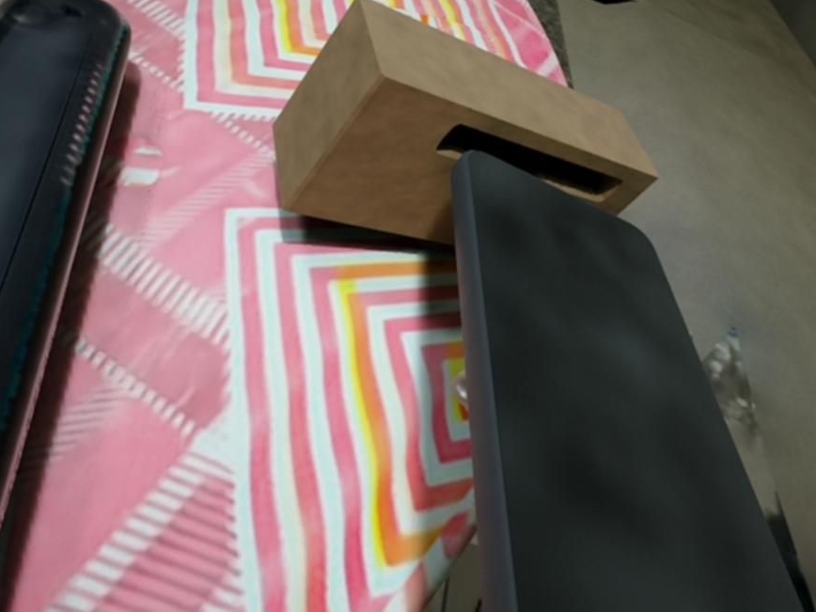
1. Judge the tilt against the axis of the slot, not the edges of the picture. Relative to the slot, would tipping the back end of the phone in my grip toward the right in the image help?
Yes
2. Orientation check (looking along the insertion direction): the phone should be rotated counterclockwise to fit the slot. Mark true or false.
False
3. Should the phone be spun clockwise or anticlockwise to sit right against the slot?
clockwise
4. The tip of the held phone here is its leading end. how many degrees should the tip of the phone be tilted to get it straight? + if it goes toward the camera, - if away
+16°
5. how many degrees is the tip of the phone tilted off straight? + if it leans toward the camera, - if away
-16°
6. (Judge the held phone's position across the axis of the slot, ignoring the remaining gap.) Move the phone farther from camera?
Yes
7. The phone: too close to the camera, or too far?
Too close
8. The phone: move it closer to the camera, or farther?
Farther
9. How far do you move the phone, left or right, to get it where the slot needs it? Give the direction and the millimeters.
1 mm left
